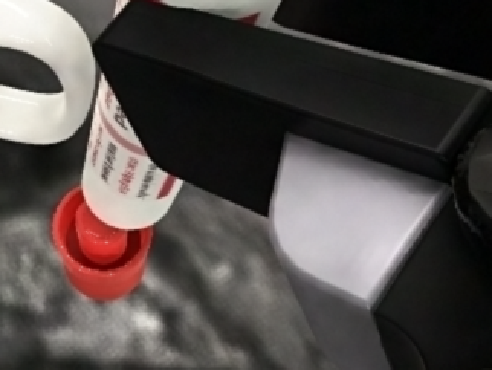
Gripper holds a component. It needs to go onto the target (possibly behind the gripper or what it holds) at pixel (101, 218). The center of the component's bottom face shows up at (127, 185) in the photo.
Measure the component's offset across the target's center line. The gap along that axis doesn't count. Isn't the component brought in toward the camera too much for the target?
No
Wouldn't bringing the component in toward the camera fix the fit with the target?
Yes
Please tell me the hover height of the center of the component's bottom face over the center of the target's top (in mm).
2.4
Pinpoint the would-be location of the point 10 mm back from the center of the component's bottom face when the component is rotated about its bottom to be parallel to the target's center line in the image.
(127, 165)
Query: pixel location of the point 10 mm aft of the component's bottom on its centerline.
(133, 168)
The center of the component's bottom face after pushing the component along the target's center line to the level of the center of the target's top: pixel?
(127, 189)
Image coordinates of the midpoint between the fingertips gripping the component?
(204, 10)
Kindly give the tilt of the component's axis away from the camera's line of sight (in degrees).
18
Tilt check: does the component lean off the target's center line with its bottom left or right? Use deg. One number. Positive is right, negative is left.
-6
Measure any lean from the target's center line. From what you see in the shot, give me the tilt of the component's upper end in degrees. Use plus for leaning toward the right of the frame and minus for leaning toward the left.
6°
